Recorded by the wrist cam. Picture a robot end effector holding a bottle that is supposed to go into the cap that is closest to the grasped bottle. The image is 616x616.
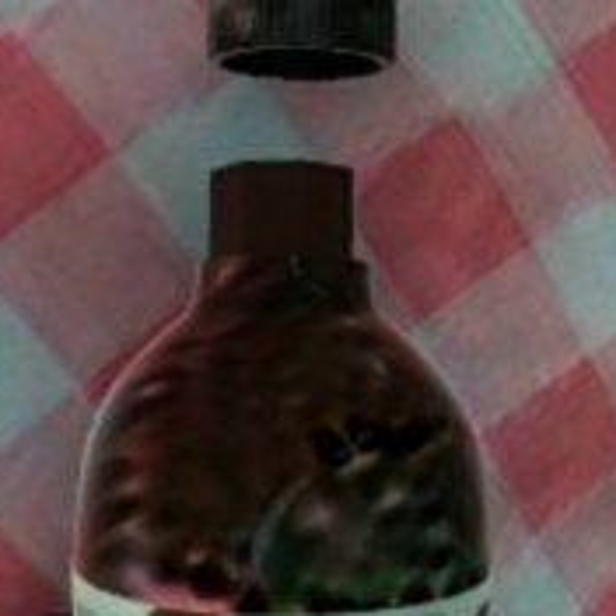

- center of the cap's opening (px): (300, 65)
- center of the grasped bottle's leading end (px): (284, 174)
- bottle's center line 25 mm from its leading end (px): (283, 334)
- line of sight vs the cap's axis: 79 degrees
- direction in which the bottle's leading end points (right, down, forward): [0.01, -0.99, -0.10]
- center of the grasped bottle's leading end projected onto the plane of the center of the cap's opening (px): (286, 70)
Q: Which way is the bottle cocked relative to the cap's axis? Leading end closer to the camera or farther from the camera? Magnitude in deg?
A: 8 degrees farther
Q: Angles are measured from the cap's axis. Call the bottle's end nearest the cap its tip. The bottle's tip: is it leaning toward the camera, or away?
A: away
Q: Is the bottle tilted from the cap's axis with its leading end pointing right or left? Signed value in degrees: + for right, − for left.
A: -1
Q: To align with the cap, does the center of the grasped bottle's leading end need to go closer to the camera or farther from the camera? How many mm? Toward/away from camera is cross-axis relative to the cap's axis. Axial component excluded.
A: Hard to tell from this view: probably between 15 mm closer and 2 mm closer. A closer look or another angle would help.
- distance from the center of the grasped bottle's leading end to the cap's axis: 5 mm
